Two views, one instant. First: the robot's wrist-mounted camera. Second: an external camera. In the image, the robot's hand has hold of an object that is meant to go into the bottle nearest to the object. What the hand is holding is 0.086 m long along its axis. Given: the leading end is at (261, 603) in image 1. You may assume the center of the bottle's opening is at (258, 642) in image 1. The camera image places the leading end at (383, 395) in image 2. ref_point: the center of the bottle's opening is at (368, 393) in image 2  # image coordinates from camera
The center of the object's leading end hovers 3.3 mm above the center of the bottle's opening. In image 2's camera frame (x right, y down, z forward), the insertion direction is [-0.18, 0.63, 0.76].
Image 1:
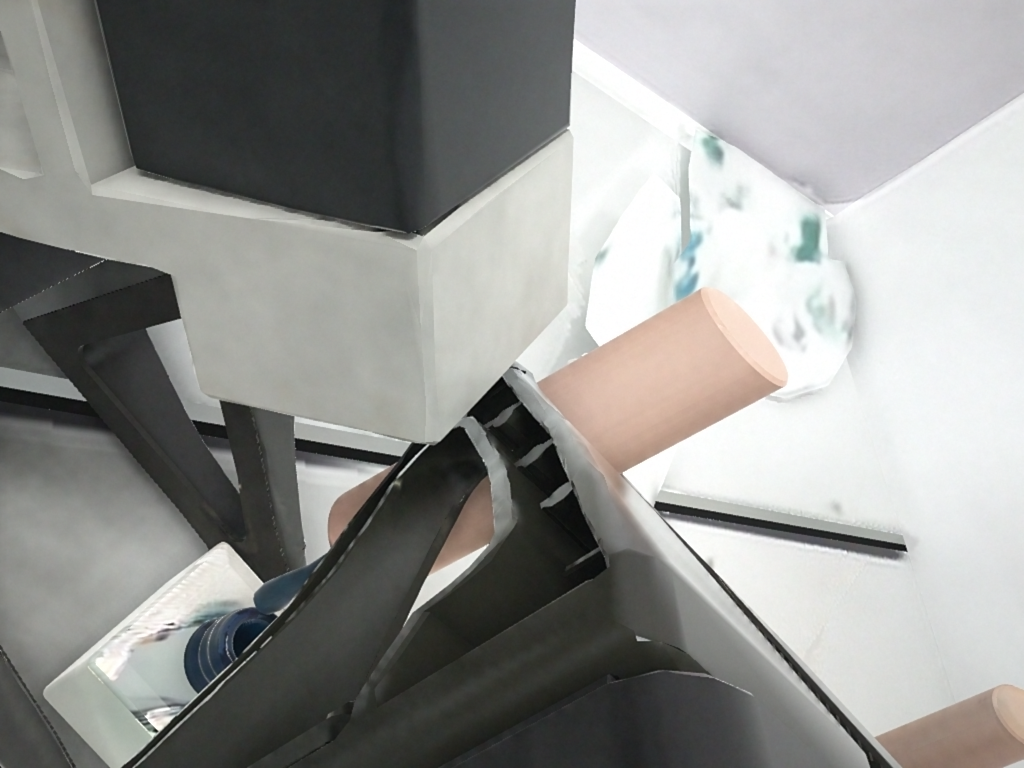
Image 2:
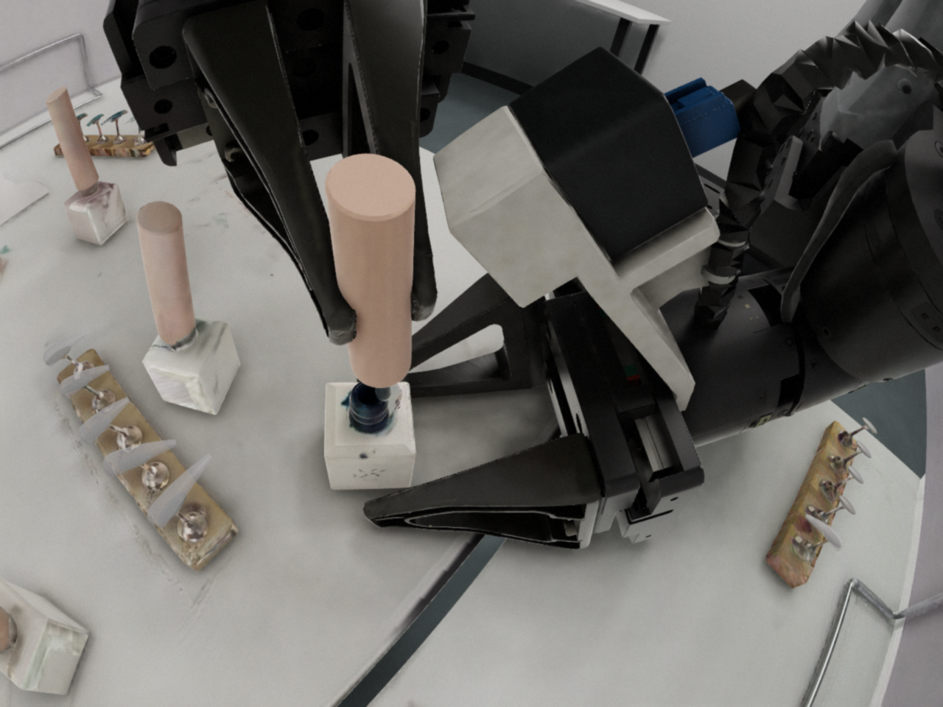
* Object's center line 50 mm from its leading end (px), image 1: (504, 468)
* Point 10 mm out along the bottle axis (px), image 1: (287, 627)
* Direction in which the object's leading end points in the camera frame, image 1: [-0.74, 0.45, 0.49]
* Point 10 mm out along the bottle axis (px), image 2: (369, 374)
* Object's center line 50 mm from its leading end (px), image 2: (376, 307)
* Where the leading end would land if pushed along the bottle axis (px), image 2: (383, 401)
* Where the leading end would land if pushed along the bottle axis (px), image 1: (252, 608)
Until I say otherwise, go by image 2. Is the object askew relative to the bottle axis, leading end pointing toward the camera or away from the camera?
Away
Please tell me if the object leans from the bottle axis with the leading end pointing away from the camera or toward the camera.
Away
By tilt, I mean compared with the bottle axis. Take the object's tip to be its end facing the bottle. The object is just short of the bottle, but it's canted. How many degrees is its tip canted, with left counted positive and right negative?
-3°
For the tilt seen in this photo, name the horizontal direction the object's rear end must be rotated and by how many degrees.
Right, 3°
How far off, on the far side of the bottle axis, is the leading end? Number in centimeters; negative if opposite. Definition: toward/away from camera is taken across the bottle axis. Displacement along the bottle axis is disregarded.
-0.27
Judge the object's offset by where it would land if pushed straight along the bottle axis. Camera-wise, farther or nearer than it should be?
Nearer
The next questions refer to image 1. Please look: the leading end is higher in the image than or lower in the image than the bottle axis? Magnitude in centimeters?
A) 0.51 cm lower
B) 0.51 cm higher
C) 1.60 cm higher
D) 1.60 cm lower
B
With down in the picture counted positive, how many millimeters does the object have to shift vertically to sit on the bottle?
5.1 mm
